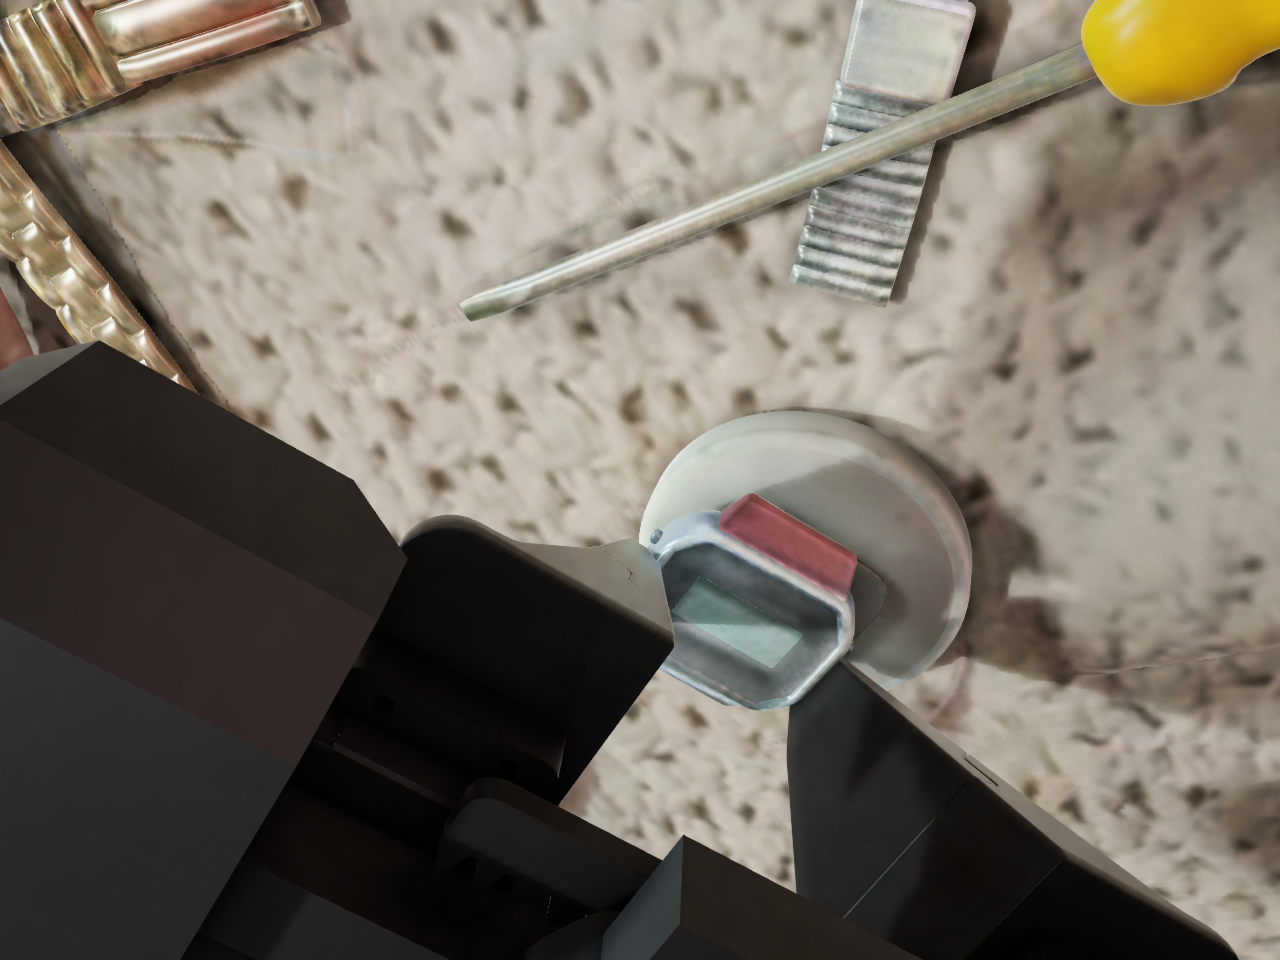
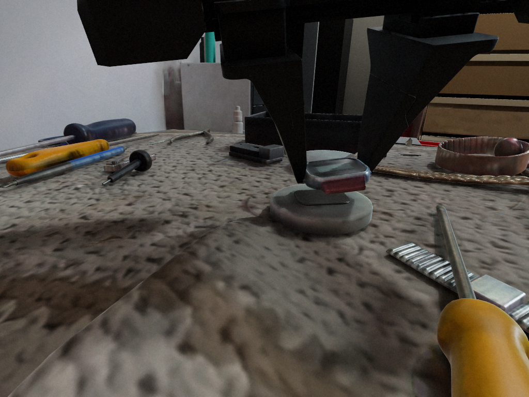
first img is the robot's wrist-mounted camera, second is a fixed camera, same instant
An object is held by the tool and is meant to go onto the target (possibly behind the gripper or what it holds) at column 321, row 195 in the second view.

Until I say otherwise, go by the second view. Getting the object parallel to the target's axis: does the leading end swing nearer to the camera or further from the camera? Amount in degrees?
nearer, 6 degrees
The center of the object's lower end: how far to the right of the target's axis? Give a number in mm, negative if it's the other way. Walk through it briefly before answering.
Leading end at [334, 179], target at [321, 195]
Gap along the axis ≈ 9.1 mm
Pushed straight on, it lands at [332, 194]
Its miss has a component of 11.6 px to the right
Scale that way ≈ 1.79 px/mm
Offset = 11.6 / 1.79 = 6.5 mm
Answer: 6.5
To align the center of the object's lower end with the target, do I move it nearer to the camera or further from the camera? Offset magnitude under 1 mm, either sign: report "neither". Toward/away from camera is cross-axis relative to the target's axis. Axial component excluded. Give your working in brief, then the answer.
The second view: leading end at [334, 179], target at [321, 195]
The first view: leading end at [738, 599], target at [790, 584]
Let g be the gap along the axis, d the offset away from the second view's camera, and s the offset to the right in the second view
s ≈ 6.4 mm
In the second view it looks 9.9 mm out along the axis: 0.94 g + 0.34 d - 0.01 s = 9.9
In the first view it looks -7.5 mm across the axis (right is positive): -0.65 d - 0.76 s = -7.5
Solving: g = 9.1 mm, d = 4.1 mm
Answer: nearer
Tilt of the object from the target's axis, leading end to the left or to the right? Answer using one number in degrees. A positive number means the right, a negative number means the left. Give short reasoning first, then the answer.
Leading end at [334, 179]
10 mm back along its center line: [334, 162]
If it were straight, that would be at [335, 161]
The difference has a component of 1.2 px to the left
At about 1.87 px/mm, that's 1.2 / 1.87 = 0.6 mm
Its back end leans asin(0.6 / 10) = 3° that way, so its leading end points to the right
Answer: 3
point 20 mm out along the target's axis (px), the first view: [768, 661]
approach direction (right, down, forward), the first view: [0.27, -0.53, 0.80]
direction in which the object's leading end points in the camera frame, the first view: [0.15, -0.53, 0.83]
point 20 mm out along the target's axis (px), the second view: [323, 161]
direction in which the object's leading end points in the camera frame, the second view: [0.08, 0.90, 0.43]
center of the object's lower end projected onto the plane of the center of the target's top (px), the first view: [748, 566]
